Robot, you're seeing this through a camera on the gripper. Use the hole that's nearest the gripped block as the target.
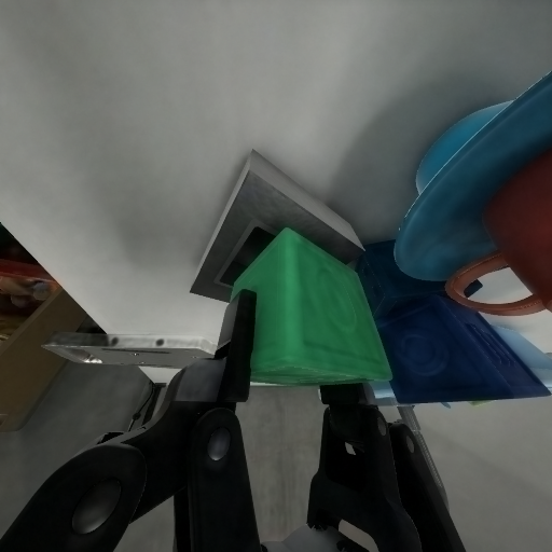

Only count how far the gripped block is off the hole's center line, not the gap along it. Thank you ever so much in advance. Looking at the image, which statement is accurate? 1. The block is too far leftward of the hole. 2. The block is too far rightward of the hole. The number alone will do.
2

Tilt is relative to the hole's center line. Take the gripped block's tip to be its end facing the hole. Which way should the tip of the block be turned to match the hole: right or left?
Left

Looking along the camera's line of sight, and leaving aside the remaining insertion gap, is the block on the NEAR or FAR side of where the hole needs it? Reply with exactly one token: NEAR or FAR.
NEAR

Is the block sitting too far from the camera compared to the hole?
No
